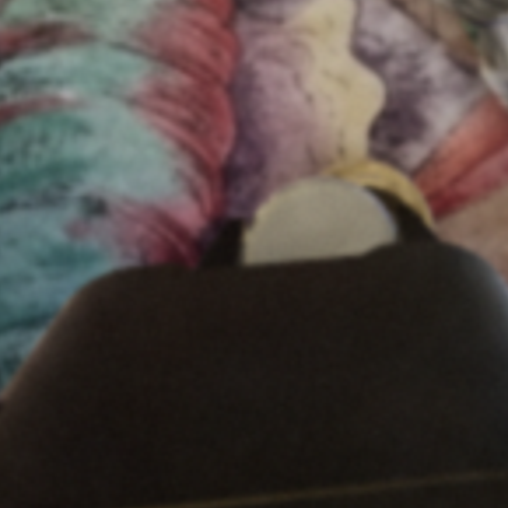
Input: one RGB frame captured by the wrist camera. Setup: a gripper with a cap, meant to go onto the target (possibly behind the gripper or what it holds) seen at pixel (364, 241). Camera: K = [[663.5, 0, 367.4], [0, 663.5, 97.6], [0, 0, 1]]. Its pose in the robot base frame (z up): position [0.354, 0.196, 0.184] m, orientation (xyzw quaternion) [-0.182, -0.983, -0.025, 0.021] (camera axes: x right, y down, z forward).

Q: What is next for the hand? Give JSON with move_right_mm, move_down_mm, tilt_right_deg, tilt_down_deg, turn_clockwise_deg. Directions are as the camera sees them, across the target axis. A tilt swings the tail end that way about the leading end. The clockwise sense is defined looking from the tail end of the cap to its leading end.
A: {"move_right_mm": 10.9, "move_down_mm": -1.8, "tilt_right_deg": 0, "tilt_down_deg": 0, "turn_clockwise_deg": 0}
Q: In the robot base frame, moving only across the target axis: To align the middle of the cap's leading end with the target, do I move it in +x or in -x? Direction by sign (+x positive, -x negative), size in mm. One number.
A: -10.8
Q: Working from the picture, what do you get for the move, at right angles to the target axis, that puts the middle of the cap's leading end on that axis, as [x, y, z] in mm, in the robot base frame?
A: [-10.8, 2.2, 0.0]
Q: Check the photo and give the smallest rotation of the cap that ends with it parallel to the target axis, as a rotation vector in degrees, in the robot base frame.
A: [0, 0, 0]
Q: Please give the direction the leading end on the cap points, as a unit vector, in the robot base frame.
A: [0.01, -0.01, -1.00]
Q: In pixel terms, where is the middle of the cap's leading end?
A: (322, 251)
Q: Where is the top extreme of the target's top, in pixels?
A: (364, 177)
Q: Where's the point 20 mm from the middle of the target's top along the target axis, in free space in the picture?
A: (368, 263)
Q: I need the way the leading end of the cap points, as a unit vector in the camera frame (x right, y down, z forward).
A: [-0.06, -0.05, 1.00]
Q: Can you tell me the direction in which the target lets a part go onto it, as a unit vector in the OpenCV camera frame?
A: [-0.05, -0.04, 1.00]
